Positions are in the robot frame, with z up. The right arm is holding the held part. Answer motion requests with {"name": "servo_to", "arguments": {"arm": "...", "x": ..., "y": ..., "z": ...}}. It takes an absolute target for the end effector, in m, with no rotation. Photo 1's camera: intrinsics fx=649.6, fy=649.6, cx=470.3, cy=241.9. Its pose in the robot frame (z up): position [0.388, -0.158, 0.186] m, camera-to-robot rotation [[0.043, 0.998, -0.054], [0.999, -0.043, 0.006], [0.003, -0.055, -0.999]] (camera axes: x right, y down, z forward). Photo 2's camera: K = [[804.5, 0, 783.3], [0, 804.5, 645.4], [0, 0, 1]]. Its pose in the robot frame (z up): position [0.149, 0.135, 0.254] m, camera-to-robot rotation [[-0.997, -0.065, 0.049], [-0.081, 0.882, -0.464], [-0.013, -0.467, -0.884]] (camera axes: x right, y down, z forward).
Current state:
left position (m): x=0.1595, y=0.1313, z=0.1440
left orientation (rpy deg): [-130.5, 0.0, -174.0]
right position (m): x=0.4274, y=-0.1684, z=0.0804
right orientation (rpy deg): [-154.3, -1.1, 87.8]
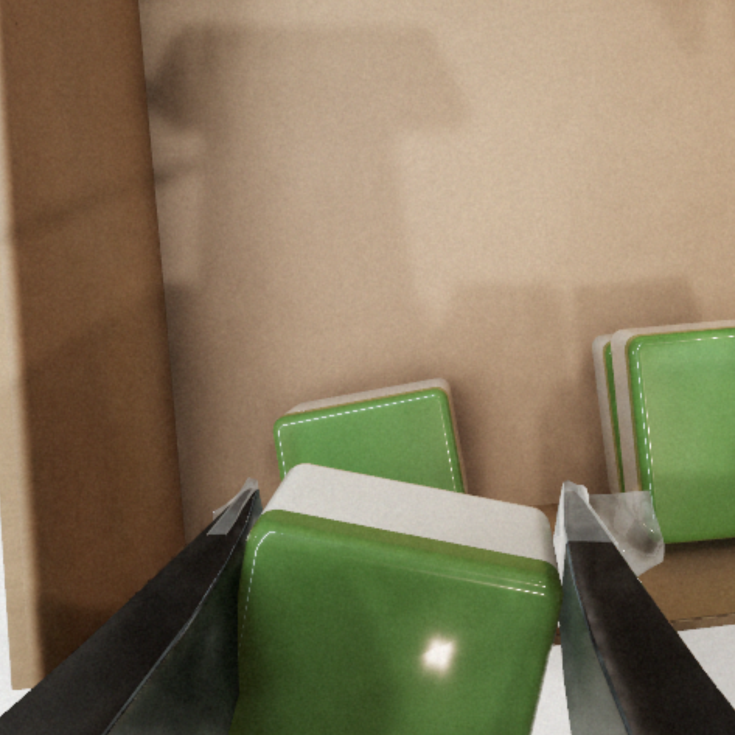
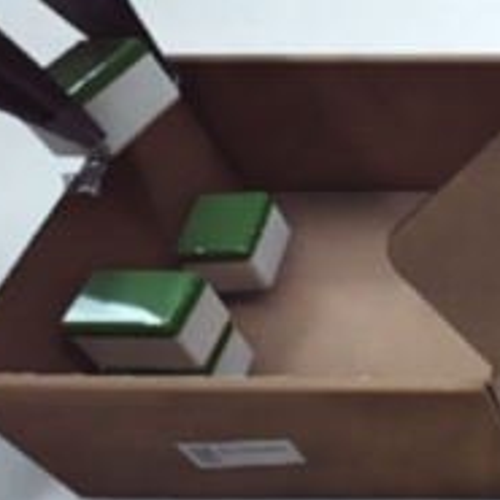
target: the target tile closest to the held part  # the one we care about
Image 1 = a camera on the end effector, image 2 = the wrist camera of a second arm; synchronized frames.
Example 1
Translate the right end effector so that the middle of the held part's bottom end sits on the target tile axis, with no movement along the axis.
{"name": "servo_to", "arguments": {"arm": "right", "x": 0.4244, "y": -0.1817, "z": 0.0804}}
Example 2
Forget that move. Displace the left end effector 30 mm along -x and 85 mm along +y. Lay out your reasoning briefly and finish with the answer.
Now at x=0.1595, y=0.1313, z=0.1440
Move by x=-0.0300, y=0.0850, z=0.0000
x: 0.1595 - 0.0300 = 0.1295
y: 0.1313 + 0.0850 = 0.2163
z: 0.1440 + 0.0000 = 0.1440
Answer: {"name": "servo_to", "arguments": {"arm": "left", "x": 0.1295, "y": 0.2163, "z": 0.1440}}
